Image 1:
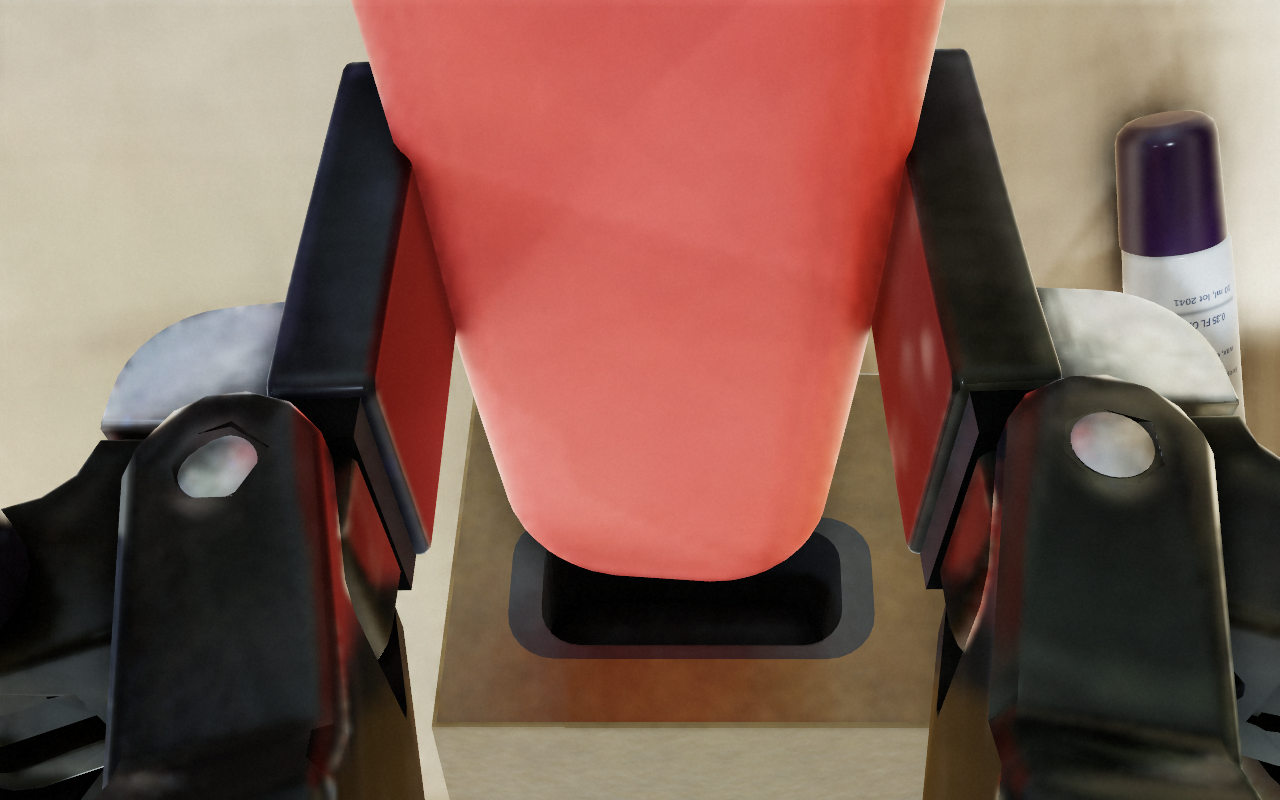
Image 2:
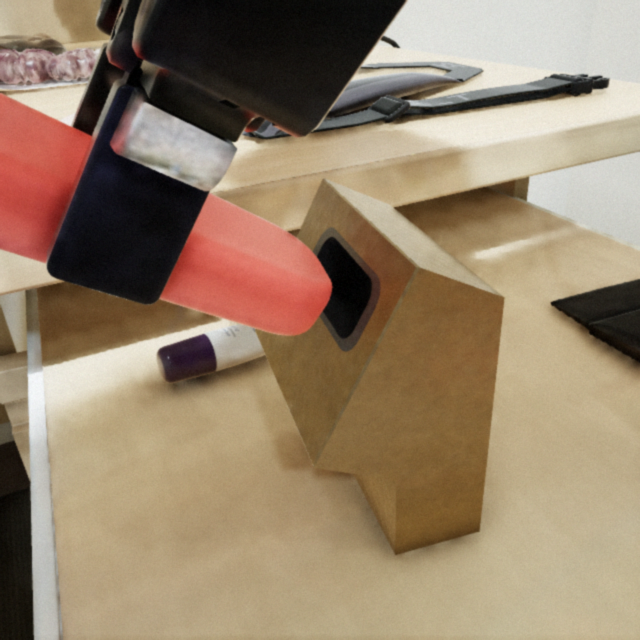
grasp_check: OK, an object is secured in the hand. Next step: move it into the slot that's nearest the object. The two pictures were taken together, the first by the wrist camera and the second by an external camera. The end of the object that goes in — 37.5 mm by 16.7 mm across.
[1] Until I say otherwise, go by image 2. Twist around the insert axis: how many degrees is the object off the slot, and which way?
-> 5.9°, clockwise
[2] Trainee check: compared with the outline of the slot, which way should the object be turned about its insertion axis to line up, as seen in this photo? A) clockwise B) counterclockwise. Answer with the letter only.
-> B
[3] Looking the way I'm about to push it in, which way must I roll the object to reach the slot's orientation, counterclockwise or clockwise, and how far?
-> Counterclockwise, 5.9°.
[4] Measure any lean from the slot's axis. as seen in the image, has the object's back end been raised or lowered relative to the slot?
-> it's been raised.
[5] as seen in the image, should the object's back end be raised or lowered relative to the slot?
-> it should be lowered.
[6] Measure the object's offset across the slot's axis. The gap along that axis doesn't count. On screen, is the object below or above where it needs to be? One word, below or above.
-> below
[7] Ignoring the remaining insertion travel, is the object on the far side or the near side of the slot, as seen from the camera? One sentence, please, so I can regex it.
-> It is on the near side.
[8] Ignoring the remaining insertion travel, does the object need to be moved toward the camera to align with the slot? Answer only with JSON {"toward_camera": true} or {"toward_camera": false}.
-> {"toward_camera": false}
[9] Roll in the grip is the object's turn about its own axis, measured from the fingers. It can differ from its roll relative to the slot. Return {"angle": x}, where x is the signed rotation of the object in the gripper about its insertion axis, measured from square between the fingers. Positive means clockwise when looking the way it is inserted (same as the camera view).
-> {"angle": 5.4}
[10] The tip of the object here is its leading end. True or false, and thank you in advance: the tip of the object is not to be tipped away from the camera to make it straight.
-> True
